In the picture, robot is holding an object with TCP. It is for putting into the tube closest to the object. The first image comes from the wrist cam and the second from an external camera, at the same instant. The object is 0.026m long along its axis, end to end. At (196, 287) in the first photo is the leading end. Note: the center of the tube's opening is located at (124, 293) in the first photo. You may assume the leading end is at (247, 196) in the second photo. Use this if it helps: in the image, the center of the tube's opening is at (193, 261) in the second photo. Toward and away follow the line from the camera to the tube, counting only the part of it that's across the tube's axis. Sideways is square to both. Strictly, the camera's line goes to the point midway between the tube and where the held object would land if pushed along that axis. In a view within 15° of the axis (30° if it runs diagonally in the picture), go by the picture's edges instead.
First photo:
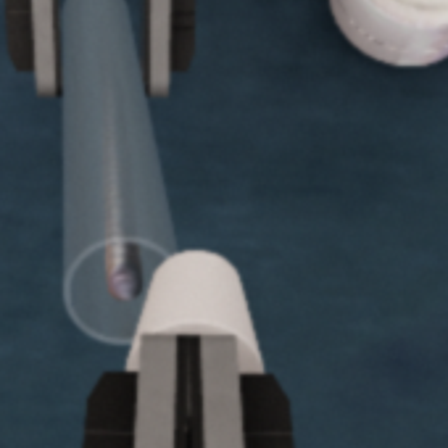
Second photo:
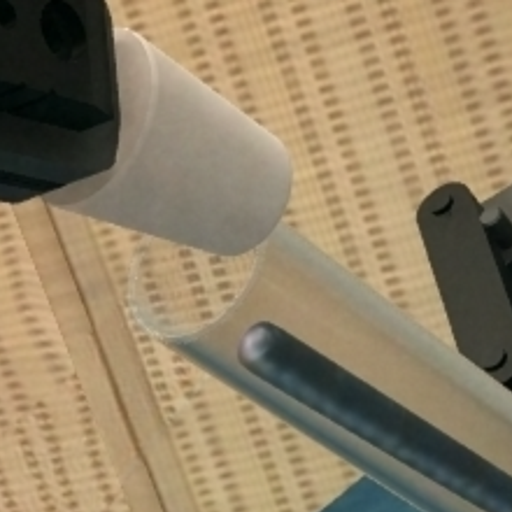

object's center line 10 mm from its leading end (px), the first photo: (195, 320)
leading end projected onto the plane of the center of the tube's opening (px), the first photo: (192, 273)
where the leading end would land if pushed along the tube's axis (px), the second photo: (274, 217)
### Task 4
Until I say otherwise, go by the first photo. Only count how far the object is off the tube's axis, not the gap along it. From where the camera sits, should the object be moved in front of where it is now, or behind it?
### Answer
behind
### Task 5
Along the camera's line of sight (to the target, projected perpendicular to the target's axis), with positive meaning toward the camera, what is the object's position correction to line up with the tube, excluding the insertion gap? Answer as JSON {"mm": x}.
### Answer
{"mm": -1.5}
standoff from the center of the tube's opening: 5.4 mm
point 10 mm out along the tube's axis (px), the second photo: (141, 225)
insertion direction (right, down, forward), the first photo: [-0.10, -0.53, 0.84]
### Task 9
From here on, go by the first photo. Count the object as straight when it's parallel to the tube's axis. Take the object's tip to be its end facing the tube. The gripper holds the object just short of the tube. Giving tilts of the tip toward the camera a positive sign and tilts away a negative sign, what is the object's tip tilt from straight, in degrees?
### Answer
+4°
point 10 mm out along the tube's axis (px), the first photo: (128, 321)
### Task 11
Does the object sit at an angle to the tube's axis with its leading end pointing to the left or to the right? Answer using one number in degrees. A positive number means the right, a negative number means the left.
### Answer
7
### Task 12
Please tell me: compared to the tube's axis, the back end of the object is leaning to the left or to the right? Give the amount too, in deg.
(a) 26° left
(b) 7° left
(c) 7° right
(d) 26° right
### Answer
b
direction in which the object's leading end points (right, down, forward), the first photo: [0.01, -0.61, 0.79]
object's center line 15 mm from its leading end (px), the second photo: (156, 151)
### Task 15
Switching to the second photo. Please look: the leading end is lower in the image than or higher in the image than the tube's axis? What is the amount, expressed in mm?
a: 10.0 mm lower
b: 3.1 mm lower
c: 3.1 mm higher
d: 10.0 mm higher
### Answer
d
